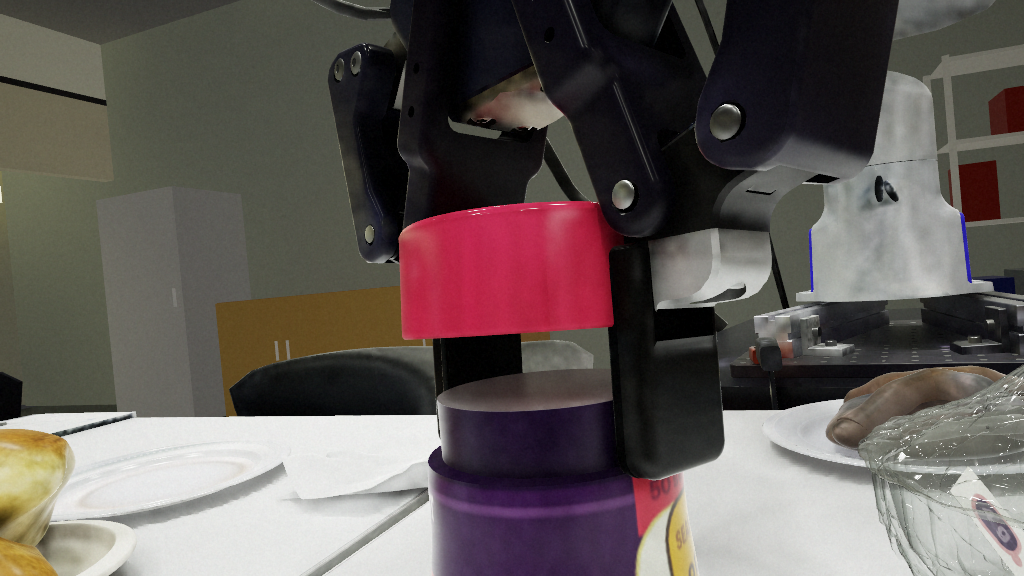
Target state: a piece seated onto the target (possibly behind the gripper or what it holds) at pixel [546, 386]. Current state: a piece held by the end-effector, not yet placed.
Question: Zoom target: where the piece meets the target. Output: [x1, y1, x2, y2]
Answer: [330, 90, 700, 460]
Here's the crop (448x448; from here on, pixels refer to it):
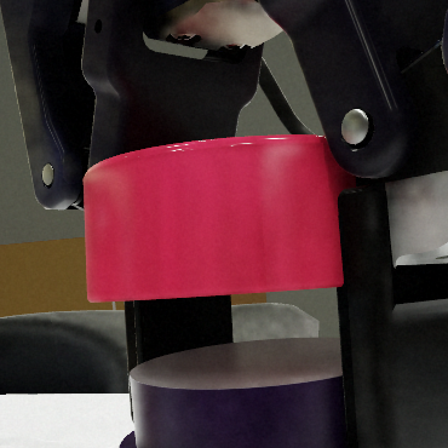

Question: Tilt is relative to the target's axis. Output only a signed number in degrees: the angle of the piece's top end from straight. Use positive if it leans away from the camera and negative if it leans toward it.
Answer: 4.1

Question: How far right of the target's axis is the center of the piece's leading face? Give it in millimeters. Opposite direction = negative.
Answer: -1.4

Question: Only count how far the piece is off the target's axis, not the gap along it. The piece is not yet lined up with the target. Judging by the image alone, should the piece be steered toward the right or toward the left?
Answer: Toward the right

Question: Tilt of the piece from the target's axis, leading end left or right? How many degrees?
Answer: left, 1.3 deg
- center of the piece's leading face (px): [246, 291]
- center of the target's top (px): [261, 359]
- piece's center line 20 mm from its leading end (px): [238, 167]
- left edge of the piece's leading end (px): [90, 301]
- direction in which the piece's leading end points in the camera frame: [0.07, 1.00, -0.06]
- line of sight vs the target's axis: 80.3 deg
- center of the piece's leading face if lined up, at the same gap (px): [255, 291]
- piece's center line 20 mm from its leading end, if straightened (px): [235, 167]
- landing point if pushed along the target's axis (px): [253, 358]
